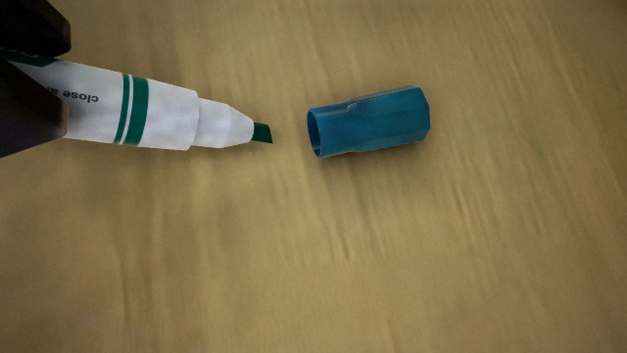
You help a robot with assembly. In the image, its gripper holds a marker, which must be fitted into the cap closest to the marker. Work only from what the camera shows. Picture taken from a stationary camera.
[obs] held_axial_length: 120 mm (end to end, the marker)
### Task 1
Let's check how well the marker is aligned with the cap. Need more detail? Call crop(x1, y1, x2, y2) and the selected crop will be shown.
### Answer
crop(190, 30, 380, 220)
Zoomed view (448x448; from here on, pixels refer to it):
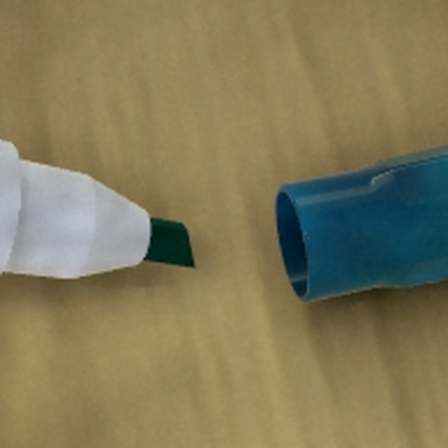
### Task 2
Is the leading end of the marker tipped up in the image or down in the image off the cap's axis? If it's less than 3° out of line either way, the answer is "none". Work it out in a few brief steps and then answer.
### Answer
Leading end at x=195, y=254
20 mm back along its center line: x=35, y=227
If it were straight, that would be at x=30, y=287
The difference has a component of 56.3 px up in the image
At about 8.8 px/mm, that's 56.3 / 8.8 = 6.4 mm
Its back end leans asin(6.4 / 20) = 19° that way, so its leading end points down in the image
Answer: down
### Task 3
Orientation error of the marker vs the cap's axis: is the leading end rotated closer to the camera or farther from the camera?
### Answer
farther
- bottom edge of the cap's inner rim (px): x=302, y=296
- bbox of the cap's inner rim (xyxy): [276, 191, 308, 296]
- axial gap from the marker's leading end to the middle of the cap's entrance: 11.7 mm
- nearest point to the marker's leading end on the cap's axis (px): x=198, y=263
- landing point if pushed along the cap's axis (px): x=288, y=235
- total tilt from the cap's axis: 26°
